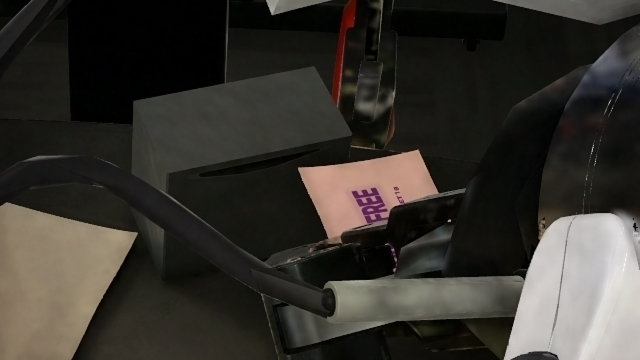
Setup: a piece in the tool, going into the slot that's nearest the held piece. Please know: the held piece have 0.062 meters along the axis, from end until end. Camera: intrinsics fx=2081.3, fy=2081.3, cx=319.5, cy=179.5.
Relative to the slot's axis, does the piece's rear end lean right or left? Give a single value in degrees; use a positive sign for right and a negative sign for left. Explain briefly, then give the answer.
Leading end at x=358, y=160
20 mm back along its center line: x=380, y=210
If it were straight, that would be at x=385, y=208
The difference has a component of 5.3 px left
At about 3.66 px/mm, that's 5.3 / 3.66 = 1.4 mm
Its rear end leans asin(1.4 / 20) = 4° that way, so its leading end points right
Answer: -4
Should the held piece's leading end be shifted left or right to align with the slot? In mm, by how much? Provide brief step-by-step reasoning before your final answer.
Leading end at x=358, y=160, slot at x=259, y=165
Gap along the axis ≈ 13.6 mm
Pushed straight in, it lands at x=340, y=128
Its miss has a component of 88.6 px right
Scale that way ≈ 3.53 px/mm
Offset = 88.6 / 3.53 = 25.1 mm
Answer: Left, 25.1 mm
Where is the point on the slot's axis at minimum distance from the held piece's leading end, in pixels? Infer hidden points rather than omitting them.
x=276, y=198
